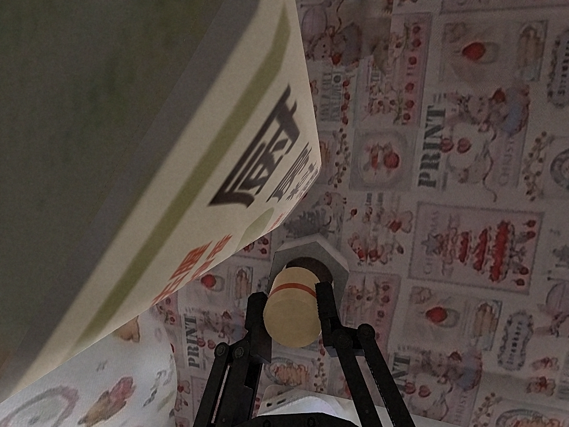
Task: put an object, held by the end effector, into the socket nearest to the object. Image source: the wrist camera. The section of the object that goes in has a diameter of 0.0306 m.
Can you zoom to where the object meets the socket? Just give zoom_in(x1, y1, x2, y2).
zoom_in(220, 230, 340, 350)
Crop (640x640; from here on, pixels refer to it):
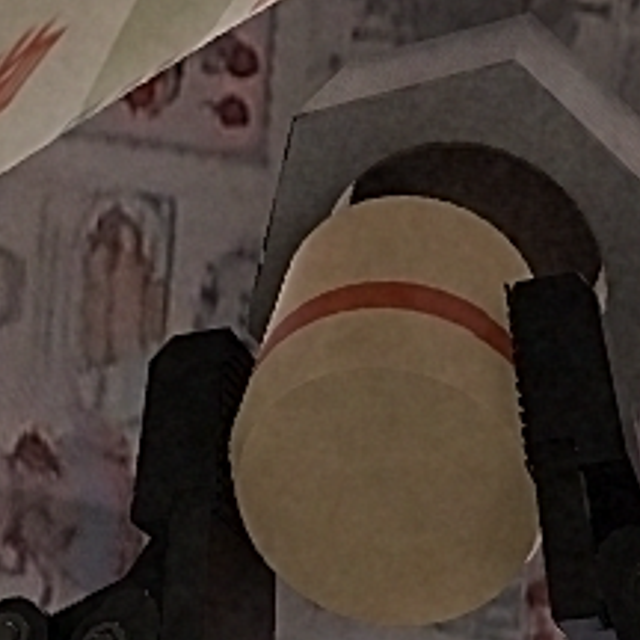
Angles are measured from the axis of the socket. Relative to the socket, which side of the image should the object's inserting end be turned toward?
Right
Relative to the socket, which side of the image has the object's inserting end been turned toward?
Left
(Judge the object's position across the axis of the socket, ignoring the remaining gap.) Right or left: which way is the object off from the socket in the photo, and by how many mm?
Left, 4 mm
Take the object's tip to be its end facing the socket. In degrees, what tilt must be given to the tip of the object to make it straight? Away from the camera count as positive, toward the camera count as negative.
+9.1°
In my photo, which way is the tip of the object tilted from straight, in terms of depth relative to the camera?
Toward the camera
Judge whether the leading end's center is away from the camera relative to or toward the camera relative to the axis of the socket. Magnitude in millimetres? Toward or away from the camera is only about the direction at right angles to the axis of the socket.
Away, 4 mm
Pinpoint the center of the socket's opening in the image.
(458, 282)
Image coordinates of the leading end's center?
(410, 313)
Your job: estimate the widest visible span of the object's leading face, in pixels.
261 px
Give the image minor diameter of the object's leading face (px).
225 px
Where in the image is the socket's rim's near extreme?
(504, 149)
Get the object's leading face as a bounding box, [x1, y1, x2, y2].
[283, 195, 541, 424]
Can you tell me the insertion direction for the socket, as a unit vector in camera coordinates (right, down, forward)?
[0.20, -0.07, 0.98]
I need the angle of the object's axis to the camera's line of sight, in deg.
32.6 degrees
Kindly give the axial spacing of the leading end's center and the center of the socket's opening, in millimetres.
3 mm
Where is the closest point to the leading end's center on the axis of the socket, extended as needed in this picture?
(455, 292)
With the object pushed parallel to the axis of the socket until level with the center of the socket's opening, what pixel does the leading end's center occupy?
(414, 303)
